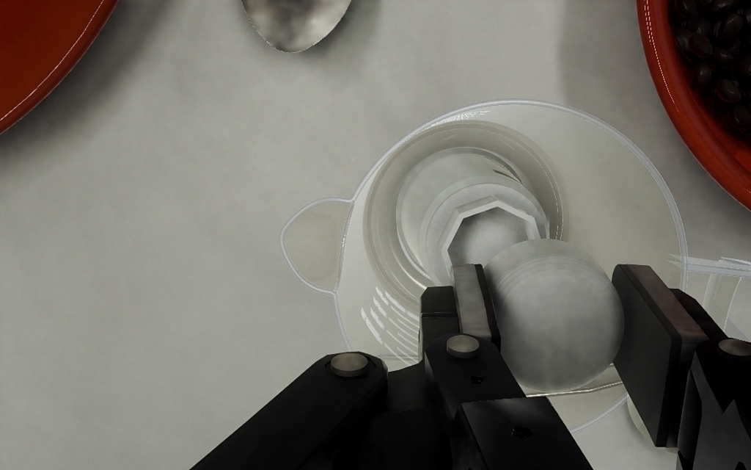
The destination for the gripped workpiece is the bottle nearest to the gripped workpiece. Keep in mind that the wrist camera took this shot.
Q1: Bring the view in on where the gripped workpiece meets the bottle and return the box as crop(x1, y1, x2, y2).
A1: crop(360, 140, 690, 470)
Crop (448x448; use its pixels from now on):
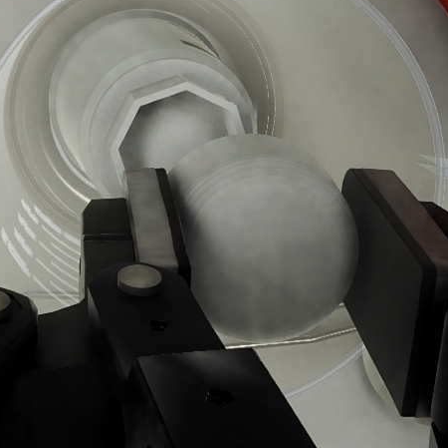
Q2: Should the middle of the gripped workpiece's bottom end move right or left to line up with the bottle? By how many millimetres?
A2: 7 mm left
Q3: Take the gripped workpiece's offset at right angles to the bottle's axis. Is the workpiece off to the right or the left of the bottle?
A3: It's off to the right.
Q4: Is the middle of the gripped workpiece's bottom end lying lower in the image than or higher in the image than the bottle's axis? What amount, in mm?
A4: 8 mm lower
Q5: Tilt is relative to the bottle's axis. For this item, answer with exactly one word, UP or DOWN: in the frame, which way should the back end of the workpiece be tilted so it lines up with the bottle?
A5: DOWN
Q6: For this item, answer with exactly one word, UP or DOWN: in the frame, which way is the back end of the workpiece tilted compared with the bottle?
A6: UP
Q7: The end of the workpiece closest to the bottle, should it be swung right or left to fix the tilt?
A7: It should be swung left.
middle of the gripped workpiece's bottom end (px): (246, 231)
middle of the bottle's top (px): (181, 152)
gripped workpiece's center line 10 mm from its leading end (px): (258, 246)
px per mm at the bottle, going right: 5.4
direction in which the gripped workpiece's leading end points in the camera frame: [0.03, -0.13, 0.99]
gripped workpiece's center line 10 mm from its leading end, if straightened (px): (261, 249)
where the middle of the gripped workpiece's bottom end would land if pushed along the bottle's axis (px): (216, 194)
